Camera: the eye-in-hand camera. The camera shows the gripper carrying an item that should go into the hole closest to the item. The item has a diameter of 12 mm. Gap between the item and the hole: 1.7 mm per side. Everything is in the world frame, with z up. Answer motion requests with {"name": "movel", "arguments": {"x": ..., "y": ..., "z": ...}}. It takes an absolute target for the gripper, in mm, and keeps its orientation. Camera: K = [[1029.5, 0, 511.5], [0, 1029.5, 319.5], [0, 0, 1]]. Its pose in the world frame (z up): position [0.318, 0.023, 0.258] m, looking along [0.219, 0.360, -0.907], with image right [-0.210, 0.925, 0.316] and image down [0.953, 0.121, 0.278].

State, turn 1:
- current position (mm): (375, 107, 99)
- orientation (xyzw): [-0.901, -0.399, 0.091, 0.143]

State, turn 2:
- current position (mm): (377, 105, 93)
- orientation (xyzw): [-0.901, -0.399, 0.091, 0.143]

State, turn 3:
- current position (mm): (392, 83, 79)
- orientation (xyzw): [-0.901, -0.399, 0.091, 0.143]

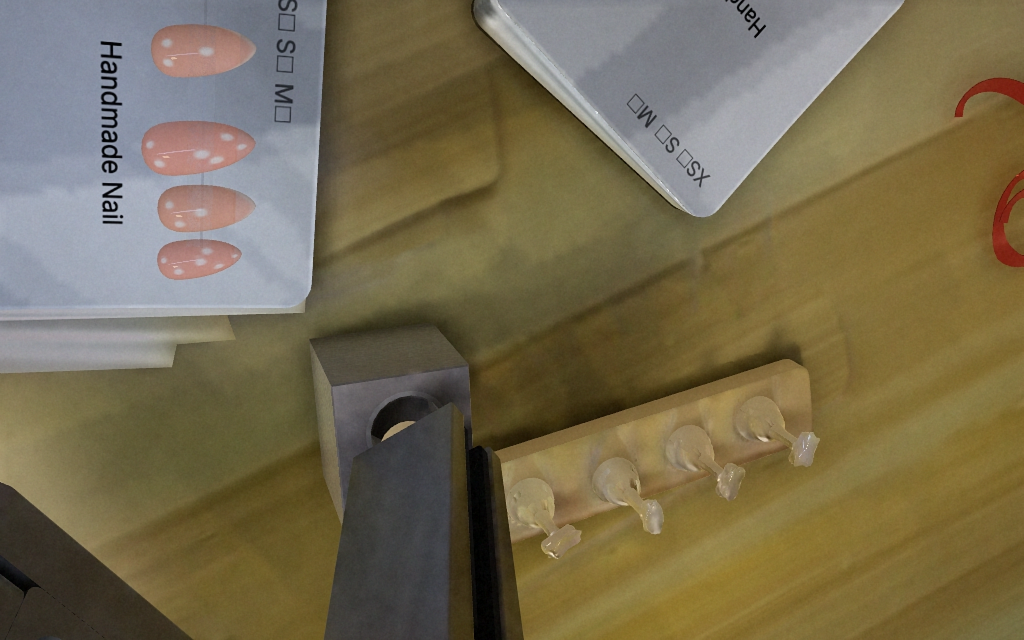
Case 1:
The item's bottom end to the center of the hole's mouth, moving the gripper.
{"name": "movel", "arguments": {"x": 390, "y": 84, "z": 74}}
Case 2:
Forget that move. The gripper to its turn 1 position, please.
{"name": "movel", "arguments": {"x": 375, "y": 107, "z": 99}}
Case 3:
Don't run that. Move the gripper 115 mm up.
{"name": "movel", "arguments": {"x": 392, "y": 83, "z": 194}}
